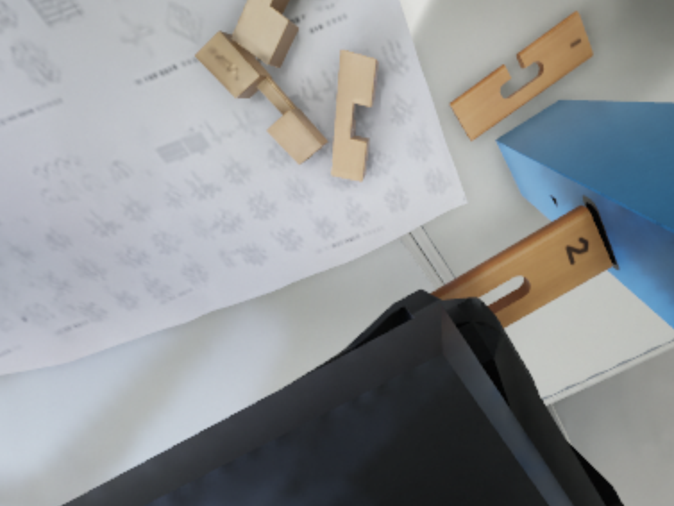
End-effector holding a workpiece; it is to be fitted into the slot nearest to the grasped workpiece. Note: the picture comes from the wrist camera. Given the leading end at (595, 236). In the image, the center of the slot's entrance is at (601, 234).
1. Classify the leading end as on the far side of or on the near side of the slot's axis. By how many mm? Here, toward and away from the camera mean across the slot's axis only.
Can't tell exactly from this view: probably between 4.0 mm to the near side and 7.0 mm to the far side. I'd look again from closer, or from another side.

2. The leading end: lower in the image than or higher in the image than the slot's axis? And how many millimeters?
0.3 mm higher

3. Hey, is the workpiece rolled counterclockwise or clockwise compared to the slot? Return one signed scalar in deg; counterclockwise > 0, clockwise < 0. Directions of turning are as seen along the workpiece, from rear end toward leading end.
8

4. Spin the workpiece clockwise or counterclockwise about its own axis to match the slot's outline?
Clockwise

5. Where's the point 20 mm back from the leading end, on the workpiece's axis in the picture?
(549, 263)

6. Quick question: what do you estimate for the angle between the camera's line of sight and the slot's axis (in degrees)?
74

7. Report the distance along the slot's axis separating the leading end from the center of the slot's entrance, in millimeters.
2.2

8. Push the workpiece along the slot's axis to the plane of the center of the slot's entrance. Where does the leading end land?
(601, 233)

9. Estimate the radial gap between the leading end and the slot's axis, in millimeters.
0.4
